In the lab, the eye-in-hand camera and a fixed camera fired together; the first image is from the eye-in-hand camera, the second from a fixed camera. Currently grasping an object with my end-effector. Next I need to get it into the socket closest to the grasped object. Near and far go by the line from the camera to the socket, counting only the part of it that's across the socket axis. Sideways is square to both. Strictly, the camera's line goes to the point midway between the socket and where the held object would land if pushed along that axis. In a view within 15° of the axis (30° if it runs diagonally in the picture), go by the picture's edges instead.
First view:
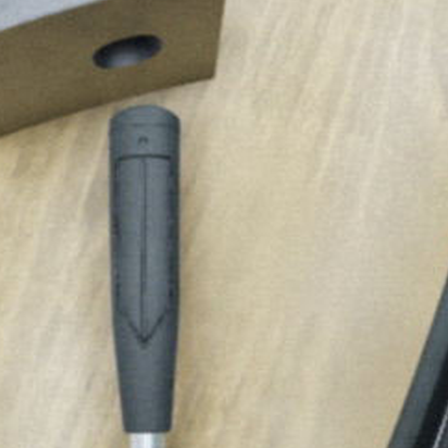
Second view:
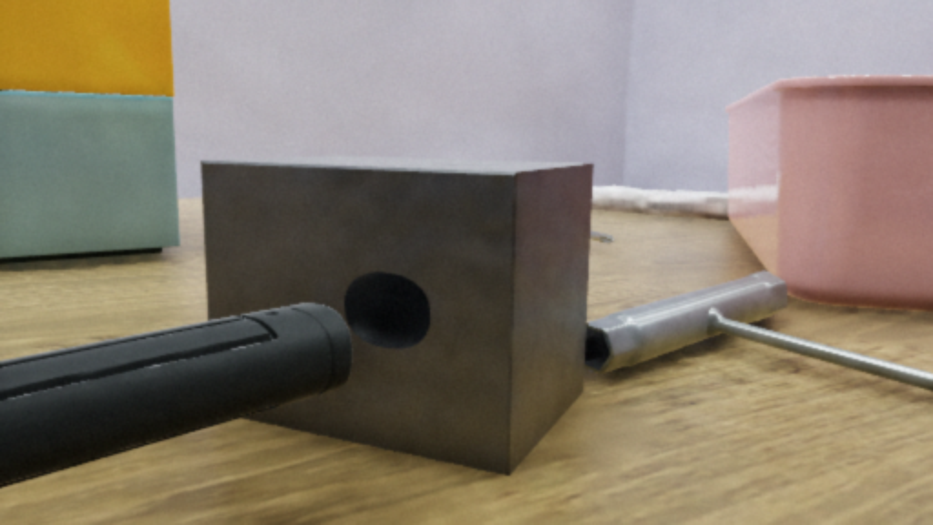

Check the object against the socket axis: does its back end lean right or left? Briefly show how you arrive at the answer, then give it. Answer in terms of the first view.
Leading end at (144, 115)
50 mm back along its center line: (144, 299)
If it were straight, that would be at (196, 292)
The difference has a component of 51.3 px left
At about 4.06 px/mm, that's 51.3 / 4.06 = 12.6 mm
Its back end leans asin(12.6 / 50) = 15° that way, so its leading end points right
So: left
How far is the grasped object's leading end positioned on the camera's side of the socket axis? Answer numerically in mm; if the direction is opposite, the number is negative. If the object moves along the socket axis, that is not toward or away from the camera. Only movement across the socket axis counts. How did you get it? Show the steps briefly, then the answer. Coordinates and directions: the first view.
The first view: leading end at (144, 115), socket at (127, 52)
The second view: leading end at (325, 344), socket at (386, 310)
Let g be the gap along the axis, d the offset away from the first view's camera, and s the offset to the right in the first view
s ≈ -0.4 mm
In the first view it looks 17.8 mm out along the axis: 0.86 g + 0.52 d = 17.8
In the second view it looks 1.4 mm across the axis (down is positive): 0.93 d + 0.37 s = 1.4
Solving: g = 19.7 mm, d = 1.7 mm
So: -1.7
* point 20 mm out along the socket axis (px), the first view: (145, 112)
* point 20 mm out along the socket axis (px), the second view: (326, 335)
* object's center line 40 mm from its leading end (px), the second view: (84, 401)
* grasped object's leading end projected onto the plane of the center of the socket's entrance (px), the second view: (385, 319)
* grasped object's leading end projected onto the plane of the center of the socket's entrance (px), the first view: (127, 55)
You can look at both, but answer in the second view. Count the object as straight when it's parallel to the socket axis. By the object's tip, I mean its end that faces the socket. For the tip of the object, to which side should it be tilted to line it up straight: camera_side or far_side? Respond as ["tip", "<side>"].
["tip", "far_side"]
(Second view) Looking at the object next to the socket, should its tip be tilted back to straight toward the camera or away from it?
Its tip should be tilted back away from the camera.
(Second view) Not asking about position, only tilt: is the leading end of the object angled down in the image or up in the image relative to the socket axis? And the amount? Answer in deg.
down, 8 deg
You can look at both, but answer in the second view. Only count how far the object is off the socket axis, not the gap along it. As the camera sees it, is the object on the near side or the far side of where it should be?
the far side
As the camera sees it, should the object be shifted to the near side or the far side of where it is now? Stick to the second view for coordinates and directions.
the near side
